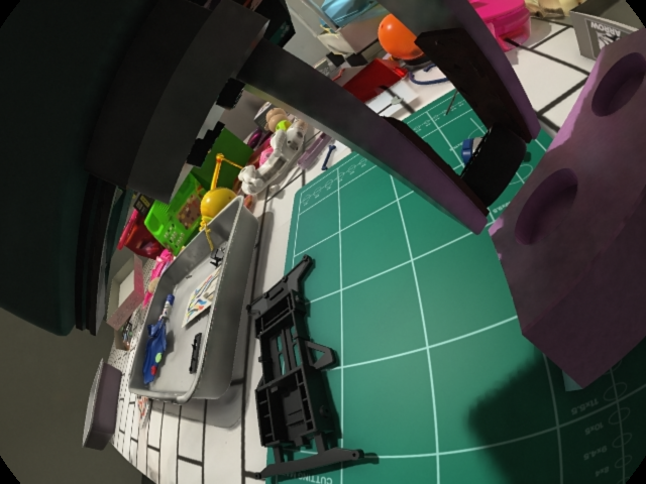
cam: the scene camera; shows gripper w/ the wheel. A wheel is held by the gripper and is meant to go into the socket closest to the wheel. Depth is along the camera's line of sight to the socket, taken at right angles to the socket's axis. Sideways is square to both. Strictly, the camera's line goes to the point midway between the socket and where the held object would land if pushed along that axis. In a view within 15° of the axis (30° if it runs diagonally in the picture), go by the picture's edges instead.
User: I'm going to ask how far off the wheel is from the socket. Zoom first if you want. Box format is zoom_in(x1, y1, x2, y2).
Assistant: zoom_in(420, 90, 610, 280)
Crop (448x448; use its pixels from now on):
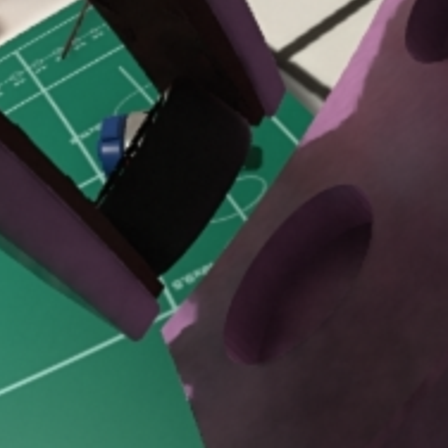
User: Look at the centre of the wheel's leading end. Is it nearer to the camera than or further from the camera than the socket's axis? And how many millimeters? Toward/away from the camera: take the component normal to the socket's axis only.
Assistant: Further, 6.8 mm
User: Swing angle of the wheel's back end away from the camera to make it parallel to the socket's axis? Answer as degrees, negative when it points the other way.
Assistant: -6
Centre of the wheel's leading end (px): [201, 203]
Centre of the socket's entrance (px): [294, 271]
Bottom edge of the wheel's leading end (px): [148, 280]
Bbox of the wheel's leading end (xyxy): [148, 124, 255, 282]
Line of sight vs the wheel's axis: 81 degrees
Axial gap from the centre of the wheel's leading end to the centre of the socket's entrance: 12.6 mm
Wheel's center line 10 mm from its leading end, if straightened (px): [140, 154]
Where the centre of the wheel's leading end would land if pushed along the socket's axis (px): [270, 266]
